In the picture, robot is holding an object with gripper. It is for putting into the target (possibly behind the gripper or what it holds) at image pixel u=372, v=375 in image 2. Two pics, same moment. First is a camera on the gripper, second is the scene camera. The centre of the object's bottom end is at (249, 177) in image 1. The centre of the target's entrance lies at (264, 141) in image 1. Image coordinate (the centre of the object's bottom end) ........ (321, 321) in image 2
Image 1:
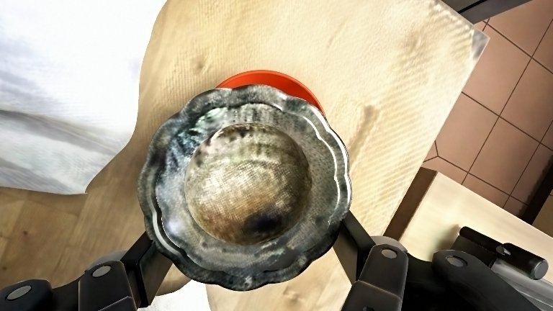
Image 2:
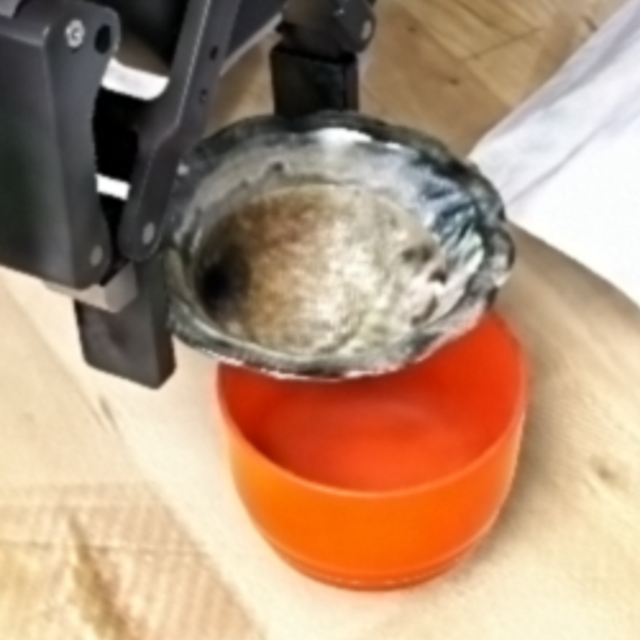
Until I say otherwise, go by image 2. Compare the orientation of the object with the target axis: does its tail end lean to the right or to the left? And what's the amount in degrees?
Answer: right, 1.4°
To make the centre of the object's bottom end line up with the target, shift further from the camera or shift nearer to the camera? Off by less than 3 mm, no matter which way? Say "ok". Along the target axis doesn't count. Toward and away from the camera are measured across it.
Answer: nearer
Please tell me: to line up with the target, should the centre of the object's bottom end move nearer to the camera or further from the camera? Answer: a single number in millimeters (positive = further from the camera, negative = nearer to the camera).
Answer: -17.4
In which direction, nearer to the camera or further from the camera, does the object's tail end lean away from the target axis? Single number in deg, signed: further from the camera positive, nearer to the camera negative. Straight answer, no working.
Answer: 0.5
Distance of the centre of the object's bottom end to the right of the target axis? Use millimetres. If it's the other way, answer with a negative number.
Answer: -12.2
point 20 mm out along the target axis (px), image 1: (269, 145)
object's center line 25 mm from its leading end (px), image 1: (250, 190)
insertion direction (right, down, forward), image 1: [-0.16, -0.16, 0.98]
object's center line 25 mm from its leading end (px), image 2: (322, 244)
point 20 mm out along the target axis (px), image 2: (372, 315)
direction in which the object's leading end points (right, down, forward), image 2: [-0.03, 0.63, 0.78]
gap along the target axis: 0.7 mm
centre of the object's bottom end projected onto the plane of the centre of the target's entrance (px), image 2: (321, 323)
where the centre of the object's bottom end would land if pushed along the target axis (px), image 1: (249, 177)
